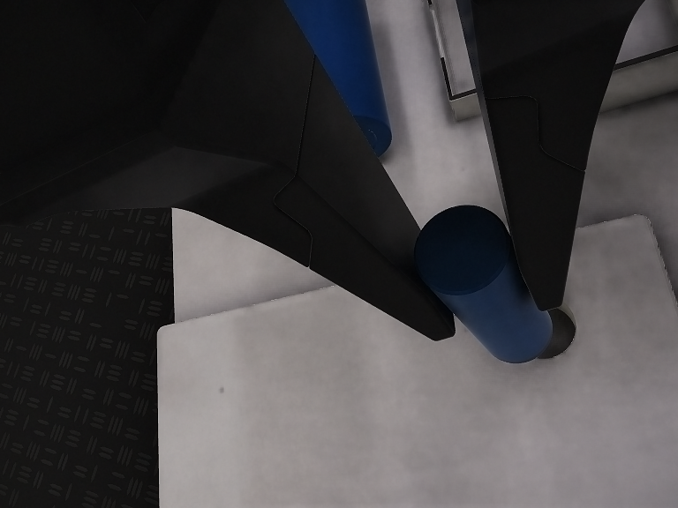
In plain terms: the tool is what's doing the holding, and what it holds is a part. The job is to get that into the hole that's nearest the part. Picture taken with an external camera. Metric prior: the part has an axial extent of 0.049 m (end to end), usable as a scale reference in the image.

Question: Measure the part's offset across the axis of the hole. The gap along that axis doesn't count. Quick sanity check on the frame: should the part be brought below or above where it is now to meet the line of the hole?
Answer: Above

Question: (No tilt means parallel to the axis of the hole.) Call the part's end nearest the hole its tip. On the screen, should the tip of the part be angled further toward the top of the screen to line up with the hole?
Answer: Yes

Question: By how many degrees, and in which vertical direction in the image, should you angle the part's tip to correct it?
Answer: 6° up

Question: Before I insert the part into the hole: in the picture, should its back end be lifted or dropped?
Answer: Dropped

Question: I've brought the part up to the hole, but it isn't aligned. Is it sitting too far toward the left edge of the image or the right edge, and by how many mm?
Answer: The left edge, 4.4 mm

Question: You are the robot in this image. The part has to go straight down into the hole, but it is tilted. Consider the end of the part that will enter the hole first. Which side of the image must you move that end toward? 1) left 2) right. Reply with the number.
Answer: 1

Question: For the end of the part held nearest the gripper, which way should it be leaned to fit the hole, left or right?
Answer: right

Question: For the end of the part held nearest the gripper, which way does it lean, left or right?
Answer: left
